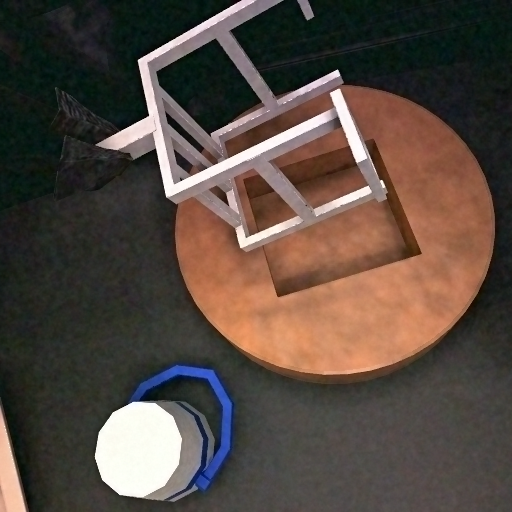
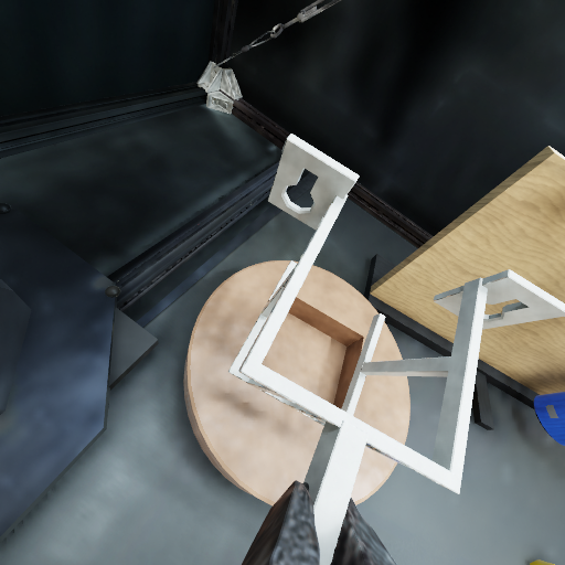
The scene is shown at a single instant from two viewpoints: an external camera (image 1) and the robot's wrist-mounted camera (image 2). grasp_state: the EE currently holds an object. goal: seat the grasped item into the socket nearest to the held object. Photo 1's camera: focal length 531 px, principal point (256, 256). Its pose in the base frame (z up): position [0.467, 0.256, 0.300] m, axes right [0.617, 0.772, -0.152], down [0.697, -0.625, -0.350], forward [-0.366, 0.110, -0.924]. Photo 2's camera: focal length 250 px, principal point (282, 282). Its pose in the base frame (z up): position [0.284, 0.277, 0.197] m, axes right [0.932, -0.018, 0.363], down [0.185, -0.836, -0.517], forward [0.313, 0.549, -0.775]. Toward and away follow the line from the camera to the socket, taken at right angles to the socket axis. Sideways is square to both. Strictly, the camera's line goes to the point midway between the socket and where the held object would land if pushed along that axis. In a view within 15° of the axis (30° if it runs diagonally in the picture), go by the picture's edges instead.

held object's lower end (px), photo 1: (294, 163)
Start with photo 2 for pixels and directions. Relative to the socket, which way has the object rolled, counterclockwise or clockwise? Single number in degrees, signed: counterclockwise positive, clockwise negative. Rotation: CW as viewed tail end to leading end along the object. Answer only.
0
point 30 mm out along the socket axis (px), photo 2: (335, 342)
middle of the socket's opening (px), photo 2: (313, 356)
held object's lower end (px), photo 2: (311, 342)
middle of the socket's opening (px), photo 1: (327, 214)
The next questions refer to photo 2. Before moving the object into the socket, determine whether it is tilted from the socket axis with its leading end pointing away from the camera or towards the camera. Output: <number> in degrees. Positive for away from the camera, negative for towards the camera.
+13
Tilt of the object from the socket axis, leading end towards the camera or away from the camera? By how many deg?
away, 13 deg
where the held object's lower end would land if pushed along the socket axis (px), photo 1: (299, 195)
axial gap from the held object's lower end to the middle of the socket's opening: 3.41 cm
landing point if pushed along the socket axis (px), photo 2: (289, 358)
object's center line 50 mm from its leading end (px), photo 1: (253, 111)
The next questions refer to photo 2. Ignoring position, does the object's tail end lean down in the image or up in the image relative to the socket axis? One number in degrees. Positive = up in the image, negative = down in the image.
-7
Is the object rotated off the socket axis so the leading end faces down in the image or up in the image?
up
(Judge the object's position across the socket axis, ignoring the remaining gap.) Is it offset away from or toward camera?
Toward
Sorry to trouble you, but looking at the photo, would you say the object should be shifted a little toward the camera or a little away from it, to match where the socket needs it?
away
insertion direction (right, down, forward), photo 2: [-0.36, 0.52, 0.78]
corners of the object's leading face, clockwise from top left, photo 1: (215, 139), (341, 77), (388, 193), (245, 252)
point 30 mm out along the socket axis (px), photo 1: (325, 188)
